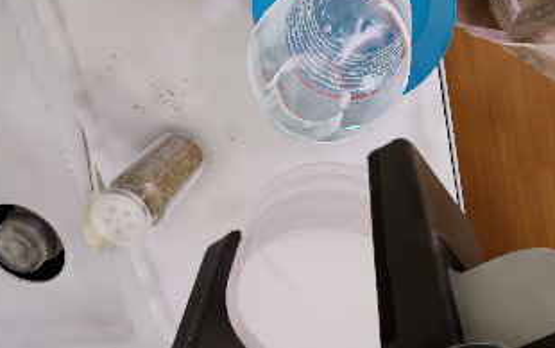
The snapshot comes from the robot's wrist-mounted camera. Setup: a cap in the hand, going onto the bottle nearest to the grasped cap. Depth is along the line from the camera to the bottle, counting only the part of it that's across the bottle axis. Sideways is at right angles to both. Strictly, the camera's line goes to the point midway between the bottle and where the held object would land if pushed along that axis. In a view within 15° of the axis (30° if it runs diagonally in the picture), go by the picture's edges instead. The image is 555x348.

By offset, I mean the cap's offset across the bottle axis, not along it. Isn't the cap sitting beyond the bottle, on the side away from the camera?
No
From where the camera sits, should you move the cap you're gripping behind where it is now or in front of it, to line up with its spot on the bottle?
Behind
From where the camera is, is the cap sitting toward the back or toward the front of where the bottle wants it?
front
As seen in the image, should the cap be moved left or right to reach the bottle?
Left
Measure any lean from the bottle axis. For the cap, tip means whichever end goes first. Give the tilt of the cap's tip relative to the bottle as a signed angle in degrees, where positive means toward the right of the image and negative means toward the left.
-6°
